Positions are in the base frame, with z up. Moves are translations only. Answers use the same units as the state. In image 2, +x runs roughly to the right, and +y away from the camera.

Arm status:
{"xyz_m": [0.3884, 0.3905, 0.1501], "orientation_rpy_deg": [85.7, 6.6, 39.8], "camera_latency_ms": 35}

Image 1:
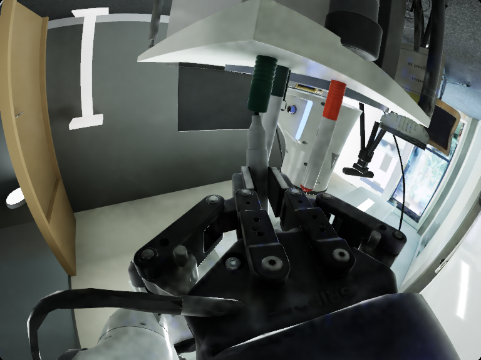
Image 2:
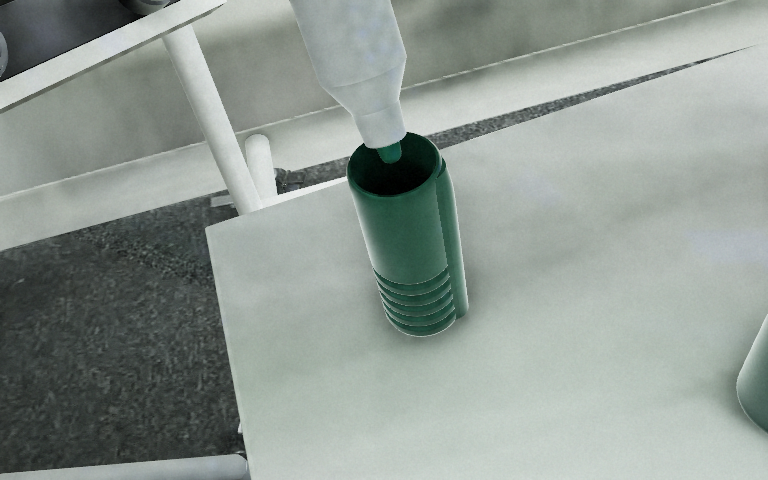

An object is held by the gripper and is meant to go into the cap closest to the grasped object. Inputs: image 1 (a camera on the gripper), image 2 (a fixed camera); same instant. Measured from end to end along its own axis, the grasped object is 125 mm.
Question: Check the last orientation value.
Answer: [85.7, 6.6, 39.8]
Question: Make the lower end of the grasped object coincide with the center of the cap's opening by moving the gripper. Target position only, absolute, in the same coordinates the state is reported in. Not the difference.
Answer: [0.3883, 0.3907, 0.1495]
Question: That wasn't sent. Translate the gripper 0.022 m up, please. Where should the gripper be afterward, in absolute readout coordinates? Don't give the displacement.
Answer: [0.3884, 0.3905, 0.1721]
